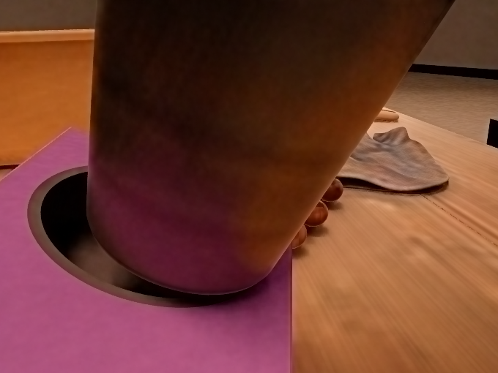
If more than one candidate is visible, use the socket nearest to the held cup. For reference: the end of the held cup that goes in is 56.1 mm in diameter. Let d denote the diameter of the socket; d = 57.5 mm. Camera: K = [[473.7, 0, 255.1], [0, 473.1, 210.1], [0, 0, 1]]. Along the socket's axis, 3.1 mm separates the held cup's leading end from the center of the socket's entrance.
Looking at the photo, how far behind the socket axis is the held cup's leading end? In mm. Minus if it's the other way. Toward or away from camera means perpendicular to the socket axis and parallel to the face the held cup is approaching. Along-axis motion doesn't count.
-4
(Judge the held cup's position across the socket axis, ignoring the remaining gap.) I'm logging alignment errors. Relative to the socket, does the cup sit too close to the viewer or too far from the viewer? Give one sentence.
It sits too close to the viewer.
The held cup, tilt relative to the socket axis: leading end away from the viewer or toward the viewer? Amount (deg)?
1° away
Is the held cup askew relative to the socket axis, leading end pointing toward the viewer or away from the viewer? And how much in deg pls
1° away
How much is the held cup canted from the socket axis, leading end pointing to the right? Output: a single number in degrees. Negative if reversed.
1
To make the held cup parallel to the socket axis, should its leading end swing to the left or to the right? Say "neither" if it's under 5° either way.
neither
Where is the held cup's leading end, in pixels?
(183, 232)
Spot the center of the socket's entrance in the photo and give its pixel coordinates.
(153, 224)
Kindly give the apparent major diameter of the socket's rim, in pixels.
216
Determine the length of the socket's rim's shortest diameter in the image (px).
118
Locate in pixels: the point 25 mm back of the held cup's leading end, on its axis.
(211, 152)
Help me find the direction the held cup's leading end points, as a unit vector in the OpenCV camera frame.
[-0.34, 0.81, 0.47]
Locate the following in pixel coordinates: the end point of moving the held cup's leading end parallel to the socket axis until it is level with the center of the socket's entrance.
(180, 241)
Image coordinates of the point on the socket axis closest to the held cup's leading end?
(156, 215)
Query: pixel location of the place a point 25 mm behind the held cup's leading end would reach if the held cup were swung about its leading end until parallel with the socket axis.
(213, 152)
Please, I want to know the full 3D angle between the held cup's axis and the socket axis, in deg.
1
